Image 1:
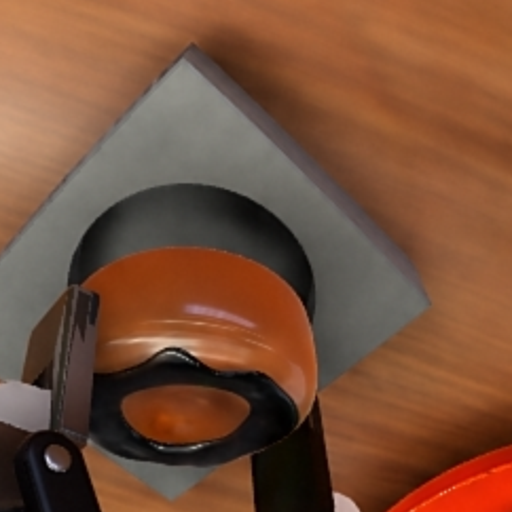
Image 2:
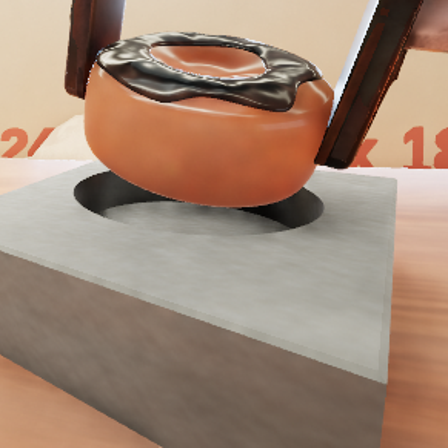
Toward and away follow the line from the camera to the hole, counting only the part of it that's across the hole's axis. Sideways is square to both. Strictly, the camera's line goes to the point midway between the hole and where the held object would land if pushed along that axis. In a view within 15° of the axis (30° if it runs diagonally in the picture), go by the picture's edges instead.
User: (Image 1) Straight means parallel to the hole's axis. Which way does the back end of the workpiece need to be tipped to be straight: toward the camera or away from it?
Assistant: The back end needs to be tipped toward the camera.
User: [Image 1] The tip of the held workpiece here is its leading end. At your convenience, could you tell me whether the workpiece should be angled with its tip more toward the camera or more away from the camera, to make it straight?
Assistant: Away
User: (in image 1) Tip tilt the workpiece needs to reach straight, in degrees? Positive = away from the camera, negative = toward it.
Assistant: +19°
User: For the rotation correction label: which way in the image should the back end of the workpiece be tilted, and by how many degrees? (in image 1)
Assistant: Left, 6°
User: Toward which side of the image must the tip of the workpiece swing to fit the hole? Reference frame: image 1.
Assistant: Right
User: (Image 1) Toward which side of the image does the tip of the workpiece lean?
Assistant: Left
